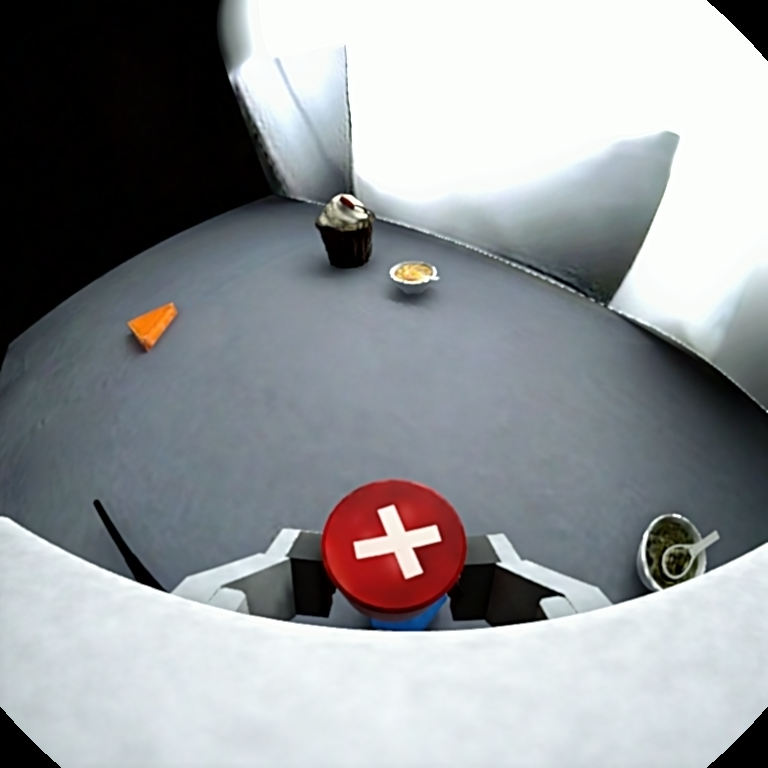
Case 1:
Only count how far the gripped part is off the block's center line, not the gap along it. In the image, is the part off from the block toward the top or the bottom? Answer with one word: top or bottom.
top
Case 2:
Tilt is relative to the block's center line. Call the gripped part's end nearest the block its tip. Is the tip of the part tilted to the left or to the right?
The tip is tilted to the left.
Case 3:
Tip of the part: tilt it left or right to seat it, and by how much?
Right by 3.8°
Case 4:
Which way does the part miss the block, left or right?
left
